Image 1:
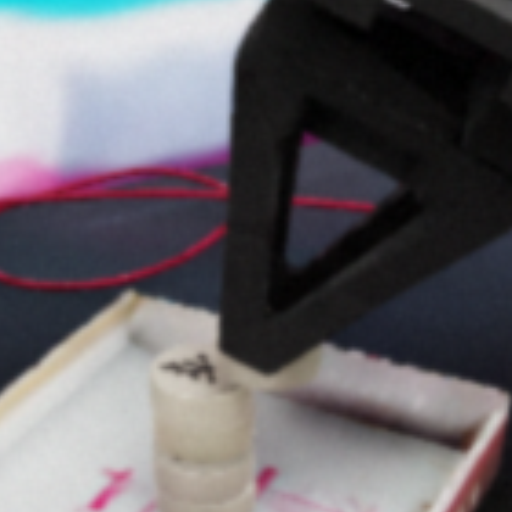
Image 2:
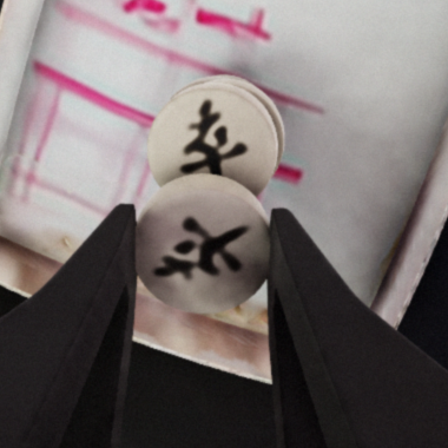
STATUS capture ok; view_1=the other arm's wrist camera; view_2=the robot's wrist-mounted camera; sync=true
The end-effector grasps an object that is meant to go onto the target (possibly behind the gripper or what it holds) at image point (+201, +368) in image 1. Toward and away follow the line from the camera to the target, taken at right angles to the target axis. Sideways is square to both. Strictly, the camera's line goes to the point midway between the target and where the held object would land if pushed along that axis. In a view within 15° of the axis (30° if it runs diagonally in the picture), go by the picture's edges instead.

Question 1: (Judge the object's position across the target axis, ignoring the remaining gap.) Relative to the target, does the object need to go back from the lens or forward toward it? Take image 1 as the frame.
Back from the lens, 3.3 mm.
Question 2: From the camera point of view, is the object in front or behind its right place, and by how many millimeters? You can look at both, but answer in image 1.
In front, 3.3 mm
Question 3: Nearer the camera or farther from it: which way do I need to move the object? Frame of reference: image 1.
Farther from it.
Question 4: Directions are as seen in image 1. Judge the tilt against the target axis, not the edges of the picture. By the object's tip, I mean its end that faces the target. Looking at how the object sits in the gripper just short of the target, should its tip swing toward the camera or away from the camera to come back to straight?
Its tip should swing 6° away from the camera.
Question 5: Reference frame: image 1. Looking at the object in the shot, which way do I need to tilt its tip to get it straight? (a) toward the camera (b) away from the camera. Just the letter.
b
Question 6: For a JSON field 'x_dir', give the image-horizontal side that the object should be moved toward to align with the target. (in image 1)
left
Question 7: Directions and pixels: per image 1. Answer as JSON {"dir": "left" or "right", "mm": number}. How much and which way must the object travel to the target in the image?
{"dir": "left", "mm": 15.9}
